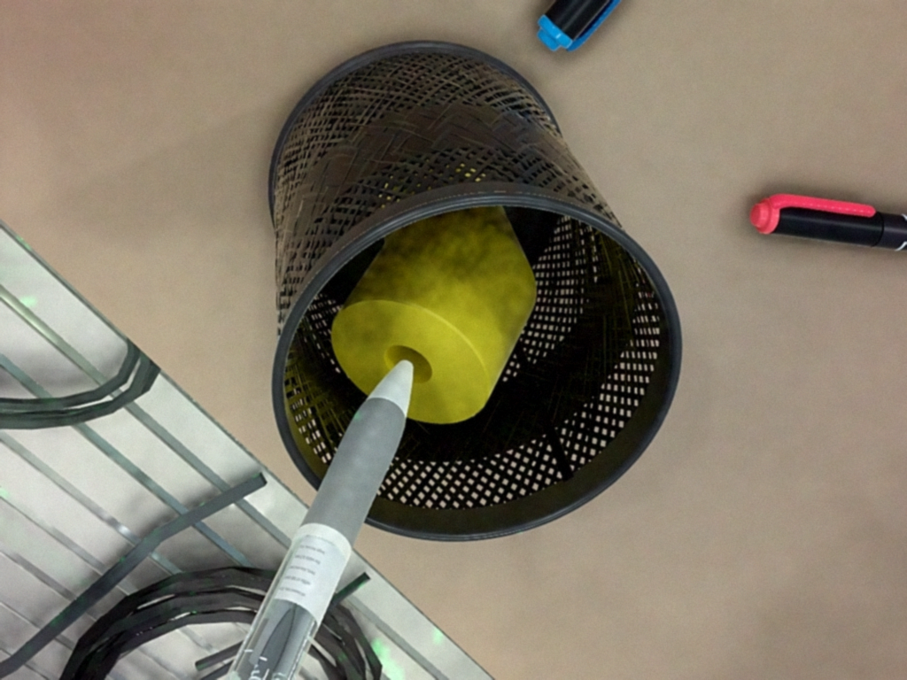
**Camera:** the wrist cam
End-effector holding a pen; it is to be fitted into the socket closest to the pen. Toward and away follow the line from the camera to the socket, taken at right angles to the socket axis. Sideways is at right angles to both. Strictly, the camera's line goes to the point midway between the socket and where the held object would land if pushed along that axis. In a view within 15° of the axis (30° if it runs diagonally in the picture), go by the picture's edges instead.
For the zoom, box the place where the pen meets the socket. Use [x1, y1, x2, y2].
[250, 250, 510, 510]
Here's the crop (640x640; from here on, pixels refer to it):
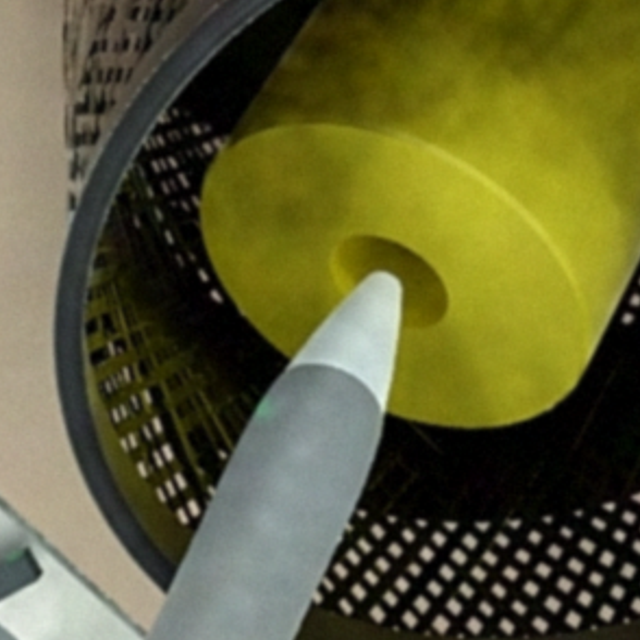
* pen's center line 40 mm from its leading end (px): x=230, y=616
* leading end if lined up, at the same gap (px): x=356, y=338
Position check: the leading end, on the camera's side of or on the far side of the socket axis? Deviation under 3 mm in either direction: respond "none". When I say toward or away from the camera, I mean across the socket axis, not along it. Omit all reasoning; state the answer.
camera's side
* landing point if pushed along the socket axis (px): x=417, y=228
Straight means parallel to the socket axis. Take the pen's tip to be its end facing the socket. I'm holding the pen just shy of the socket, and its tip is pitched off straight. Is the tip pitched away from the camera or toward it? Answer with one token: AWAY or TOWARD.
AWAY
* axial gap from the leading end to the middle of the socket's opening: 7 mm
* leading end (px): x=384, y=284
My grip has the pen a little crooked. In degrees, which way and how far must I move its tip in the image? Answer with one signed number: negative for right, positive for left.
-4°
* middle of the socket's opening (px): x=388, y=282
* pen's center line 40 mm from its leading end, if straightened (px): x=180, y=632
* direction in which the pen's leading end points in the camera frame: [0.27, -0.63, 0.73]
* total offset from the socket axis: 9 mm
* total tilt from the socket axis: 9°
